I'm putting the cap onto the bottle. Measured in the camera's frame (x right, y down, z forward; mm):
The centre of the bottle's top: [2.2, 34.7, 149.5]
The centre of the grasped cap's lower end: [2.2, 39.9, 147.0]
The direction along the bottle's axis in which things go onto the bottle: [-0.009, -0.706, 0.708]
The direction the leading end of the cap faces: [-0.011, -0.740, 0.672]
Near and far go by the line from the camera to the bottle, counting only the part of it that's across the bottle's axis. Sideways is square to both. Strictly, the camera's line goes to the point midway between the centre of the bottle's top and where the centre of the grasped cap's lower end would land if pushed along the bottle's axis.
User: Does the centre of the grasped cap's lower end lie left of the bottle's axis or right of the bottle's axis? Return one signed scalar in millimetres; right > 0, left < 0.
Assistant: -0.1
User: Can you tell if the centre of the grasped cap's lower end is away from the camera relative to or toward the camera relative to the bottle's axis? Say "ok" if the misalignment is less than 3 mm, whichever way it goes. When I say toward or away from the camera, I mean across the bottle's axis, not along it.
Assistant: ok
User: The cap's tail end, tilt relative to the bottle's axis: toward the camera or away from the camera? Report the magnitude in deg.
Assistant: Away, 3 deg
